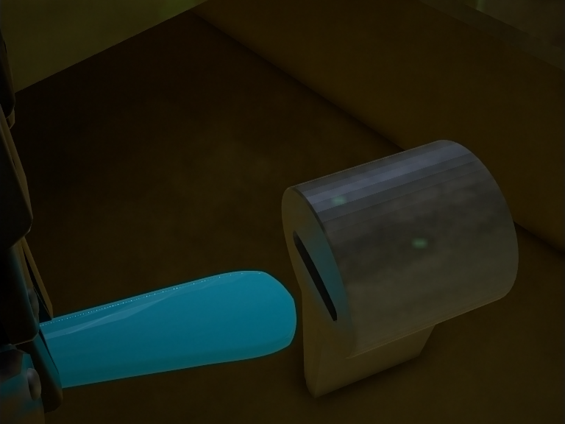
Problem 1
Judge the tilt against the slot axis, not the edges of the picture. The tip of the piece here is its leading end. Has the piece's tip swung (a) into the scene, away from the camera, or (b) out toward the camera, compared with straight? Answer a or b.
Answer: a
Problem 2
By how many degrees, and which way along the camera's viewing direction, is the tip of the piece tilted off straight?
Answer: 14° away from the camera
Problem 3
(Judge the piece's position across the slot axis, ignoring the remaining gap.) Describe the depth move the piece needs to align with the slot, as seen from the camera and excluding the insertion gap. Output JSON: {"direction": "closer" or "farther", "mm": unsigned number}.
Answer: {"direction": "closer", "mm": 13.9}
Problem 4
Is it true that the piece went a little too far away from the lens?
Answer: Yes
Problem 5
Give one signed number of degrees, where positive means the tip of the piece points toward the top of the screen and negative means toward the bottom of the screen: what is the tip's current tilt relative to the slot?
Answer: -8
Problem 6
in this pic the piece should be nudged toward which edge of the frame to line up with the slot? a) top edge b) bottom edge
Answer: a
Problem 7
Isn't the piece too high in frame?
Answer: No
